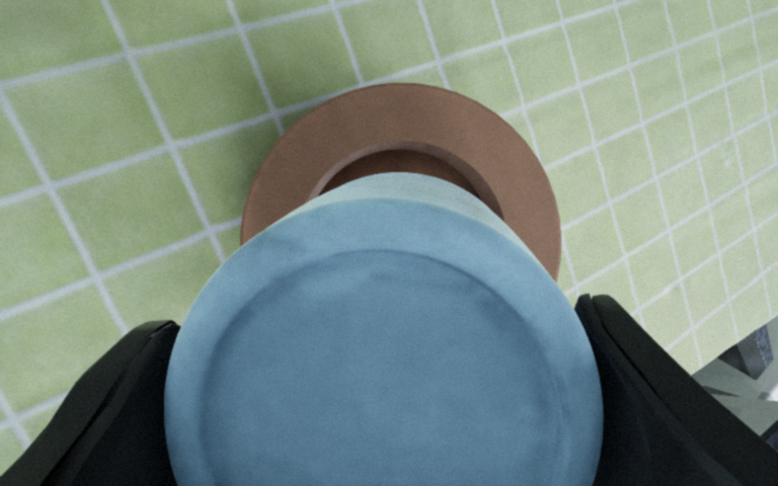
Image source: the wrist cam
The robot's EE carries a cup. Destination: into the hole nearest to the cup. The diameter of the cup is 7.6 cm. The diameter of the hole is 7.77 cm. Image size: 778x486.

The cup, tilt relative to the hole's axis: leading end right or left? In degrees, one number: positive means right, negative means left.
5

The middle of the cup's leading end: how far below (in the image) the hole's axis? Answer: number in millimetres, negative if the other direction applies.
13.3

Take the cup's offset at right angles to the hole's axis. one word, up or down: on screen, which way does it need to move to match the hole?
up

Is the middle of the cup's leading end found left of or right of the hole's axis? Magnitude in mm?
left, 3.6 mm

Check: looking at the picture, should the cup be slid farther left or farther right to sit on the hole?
Farther right

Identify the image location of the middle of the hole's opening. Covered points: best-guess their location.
(402,247)

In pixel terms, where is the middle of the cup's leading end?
(397,301)

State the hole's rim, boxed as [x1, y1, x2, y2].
[296, 140, 507, 350]

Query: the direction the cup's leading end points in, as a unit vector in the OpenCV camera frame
[0.05, -0.07, 1.00]

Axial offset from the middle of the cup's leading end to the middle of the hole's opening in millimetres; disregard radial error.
Can't tell exactly from nearly end-on: probably 23 to 41 mm. A look from the side would settle it.

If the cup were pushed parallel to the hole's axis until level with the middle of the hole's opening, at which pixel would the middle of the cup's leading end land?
(392,283)
